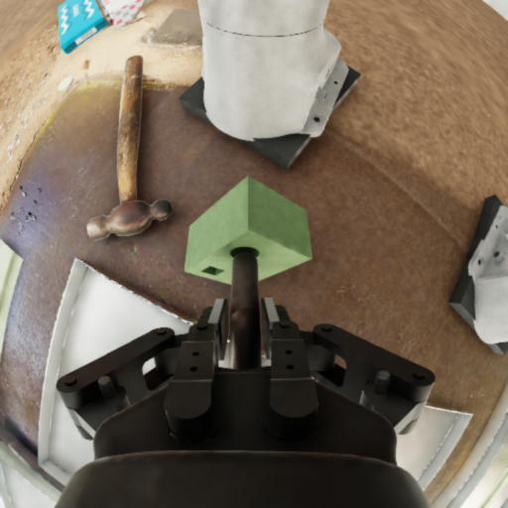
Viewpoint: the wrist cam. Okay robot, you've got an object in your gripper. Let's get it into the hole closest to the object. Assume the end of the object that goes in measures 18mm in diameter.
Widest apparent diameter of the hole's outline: 29 px
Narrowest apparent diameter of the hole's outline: 13 px
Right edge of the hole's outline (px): [259, 253]

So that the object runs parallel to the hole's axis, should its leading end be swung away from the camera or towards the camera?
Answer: Towards

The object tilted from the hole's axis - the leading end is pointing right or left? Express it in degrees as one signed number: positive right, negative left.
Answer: 0.0
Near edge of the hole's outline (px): [244, 246]
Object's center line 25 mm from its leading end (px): [244, 289]
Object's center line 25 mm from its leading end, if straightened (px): [244, 292]

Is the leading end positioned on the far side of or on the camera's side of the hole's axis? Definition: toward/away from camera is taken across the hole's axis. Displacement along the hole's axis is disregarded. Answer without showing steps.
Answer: Far side

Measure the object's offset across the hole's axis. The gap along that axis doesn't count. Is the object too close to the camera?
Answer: No.
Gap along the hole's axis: 2.5 mm
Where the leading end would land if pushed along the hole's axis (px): [245, 255]
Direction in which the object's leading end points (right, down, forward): [-0.02, -0.79, 0.62]
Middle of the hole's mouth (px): [244, 253]
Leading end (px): [245, 258]
